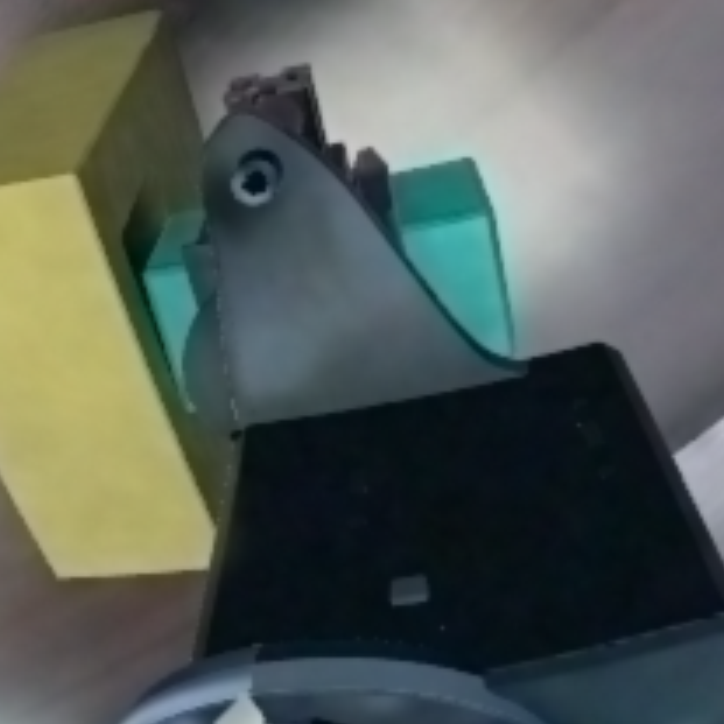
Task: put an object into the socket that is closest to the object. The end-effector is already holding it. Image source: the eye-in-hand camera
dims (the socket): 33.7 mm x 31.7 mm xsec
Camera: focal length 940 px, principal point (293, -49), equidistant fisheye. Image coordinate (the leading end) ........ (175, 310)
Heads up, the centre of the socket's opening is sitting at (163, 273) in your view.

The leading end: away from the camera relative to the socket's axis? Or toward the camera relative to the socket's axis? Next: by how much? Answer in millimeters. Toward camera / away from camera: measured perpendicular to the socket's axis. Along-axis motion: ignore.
Unclear from this view: probably between 8 mm toward and 2 mm away. A closer look or another angle would help.

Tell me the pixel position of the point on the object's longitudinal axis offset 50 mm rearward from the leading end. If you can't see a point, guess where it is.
(442, 263)

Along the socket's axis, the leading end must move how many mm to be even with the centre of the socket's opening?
1 mm

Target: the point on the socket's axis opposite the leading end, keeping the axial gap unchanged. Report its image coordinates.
(168, 272)

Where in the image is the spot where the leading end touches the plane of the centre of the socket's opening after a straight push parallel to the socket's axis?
(170, 311)

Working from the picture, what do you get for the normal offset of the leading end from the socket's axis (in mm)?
7 mm
